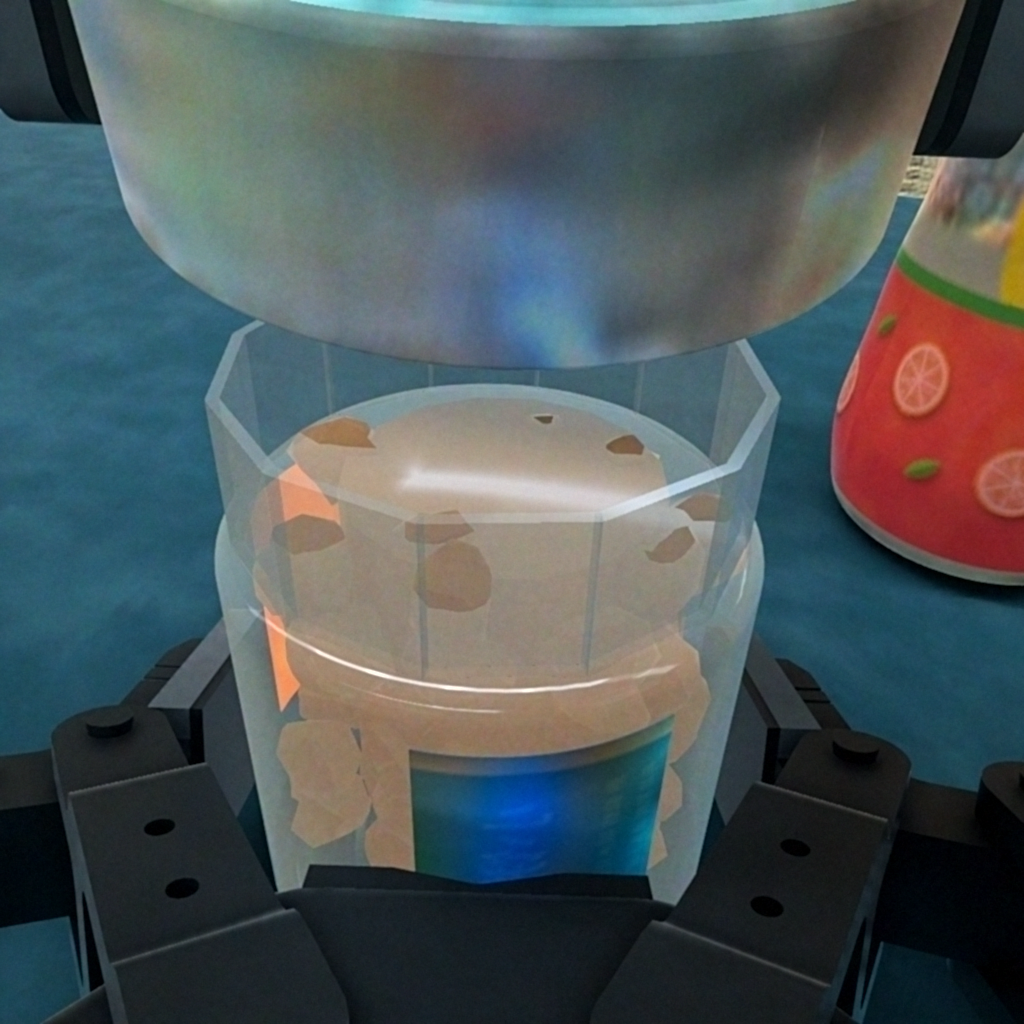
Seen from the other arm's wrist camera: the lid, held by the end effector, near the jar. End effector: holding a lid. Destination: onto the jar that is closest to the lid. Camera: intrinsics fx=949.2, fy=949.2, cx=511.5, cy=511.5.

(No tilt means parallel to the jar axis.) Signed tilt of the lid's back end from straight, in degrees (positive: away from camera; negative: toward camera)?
-11°

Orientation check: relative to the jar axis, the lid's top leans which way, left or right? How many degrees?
0 degrees

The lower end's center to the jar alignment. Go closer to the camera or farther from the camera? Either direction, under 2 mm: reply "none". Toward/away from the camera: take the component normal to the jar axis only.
farther

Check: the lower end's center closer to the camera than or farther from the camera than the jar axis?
closer

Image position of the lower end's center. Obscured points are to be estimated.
(509, 146)

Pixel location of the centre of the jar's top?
(496, 361)

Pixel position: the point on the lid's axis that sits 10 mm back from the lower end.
(513, 31)

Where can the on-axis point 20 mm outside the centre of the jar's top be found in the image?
(502, 174)

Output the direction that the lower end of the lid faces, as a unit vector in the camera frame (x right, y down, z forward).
[-0.03, 0.70, 0.72]

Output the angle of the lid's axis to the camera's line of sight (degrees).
65 degrees

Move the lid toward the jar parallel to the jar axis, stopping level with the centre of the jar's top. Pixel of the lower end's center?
(501, 378)

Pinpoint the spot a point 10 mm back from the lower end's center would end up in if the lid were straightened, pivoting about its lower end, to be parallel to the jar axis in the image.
(513, 25)
